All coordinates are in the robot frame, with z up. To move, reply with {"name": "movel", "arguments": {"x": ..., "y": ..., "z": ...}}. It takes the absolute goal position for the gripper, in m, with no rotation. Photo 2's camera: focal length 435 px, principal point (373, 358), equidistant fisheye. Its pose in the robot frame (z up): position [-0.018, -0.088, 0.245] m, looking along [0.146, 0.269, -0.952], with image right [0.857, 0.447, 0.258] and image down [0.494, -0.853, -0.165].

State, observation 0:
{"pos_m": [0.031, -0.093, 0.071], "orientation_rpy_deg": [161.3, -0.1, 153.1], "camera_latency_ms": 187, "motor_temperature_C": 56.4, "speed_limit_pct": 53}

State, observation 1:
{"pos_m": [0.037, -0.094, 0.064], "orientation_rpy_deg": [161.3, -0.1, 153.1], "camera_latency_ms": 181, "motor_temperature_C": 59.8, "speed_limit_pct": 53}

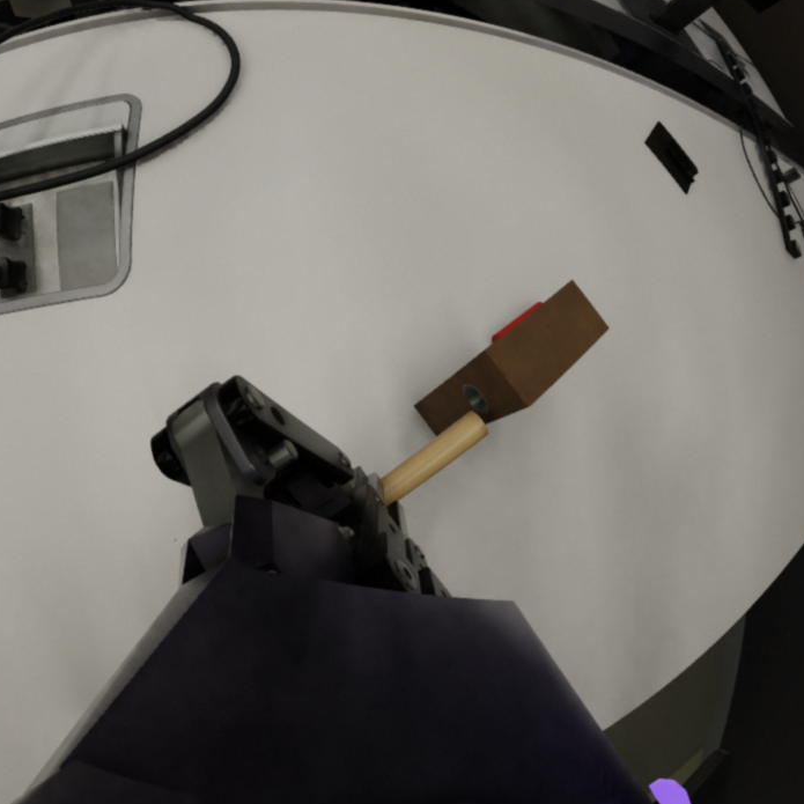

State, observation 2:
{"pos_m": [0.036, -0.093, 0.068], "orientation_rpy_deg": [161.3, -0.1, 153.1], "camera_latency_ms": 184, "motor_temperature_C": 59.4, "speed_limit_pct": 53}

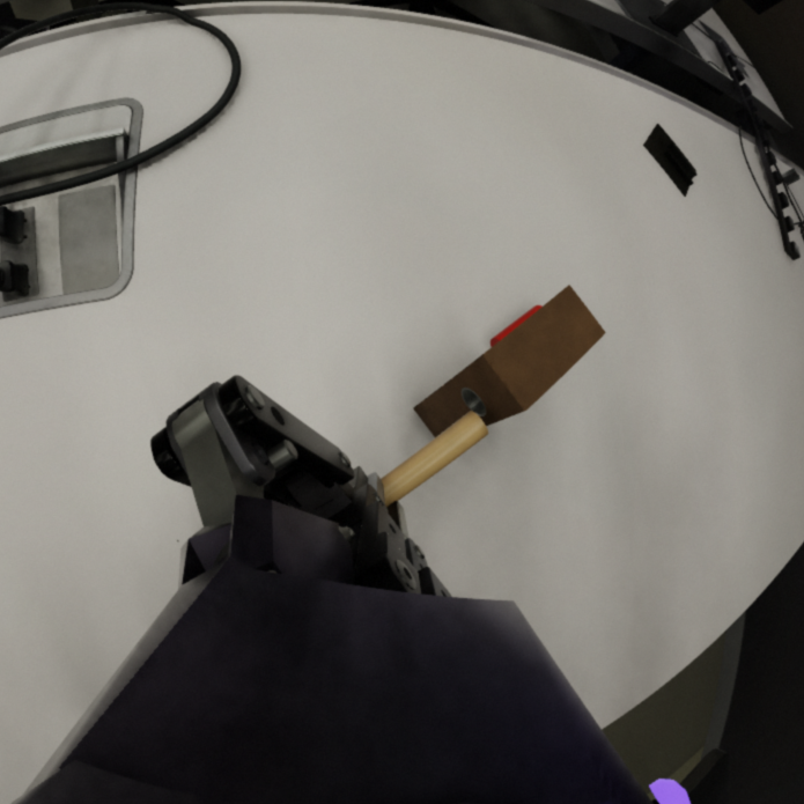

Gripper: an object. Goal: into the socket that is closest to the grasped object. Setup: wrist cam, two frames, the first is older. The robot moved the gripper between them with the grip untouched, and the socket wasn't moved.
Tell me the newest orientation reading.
[161.3, -0.1, 153.1]
